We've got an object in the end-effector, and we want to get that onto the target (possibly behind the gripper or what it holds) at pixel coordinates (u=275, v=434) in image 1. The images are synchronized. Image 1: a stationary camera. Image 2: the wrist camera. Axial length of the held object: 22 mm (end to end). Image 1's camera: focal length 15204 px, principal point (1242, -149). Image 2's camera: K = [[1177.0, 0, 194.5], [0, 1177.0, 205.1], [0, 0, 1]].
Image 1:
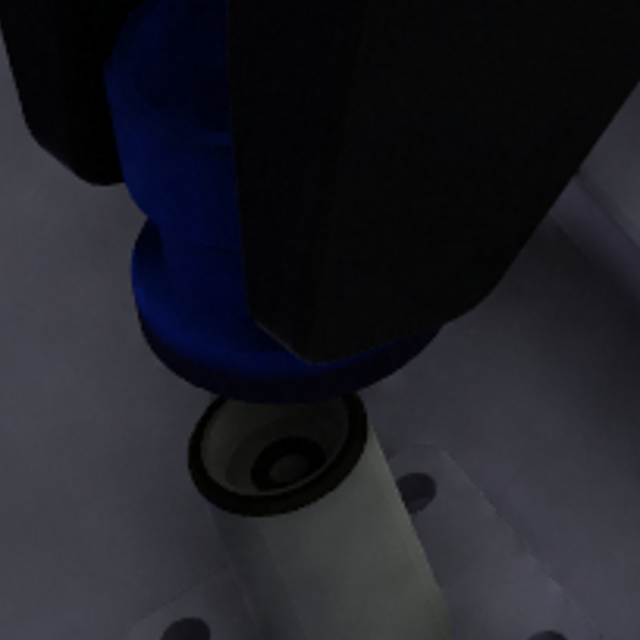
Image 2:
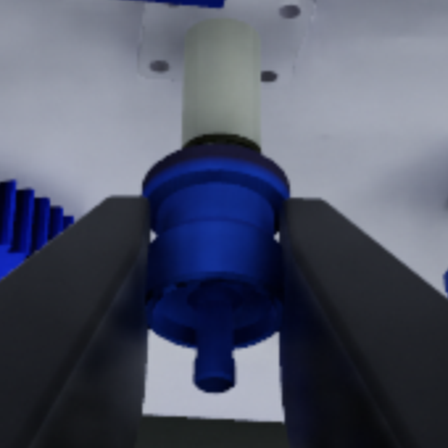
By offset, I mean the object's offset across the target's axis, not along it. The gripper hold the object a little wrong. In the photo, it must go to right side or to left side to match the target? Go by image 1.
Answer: Left side

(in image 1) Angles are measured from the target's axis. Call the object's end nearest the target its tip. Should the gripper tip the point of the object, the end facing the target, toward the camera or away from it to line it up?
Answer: Away from it

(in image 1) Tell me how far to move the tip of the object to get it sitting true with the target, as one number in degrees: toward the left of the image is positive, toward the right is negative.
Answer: -9°

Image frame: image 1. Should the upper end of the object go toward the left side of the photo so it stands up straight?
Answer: Yes

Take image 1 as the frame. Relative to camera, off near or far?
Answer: Far

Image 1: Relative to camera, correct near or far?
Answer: Near
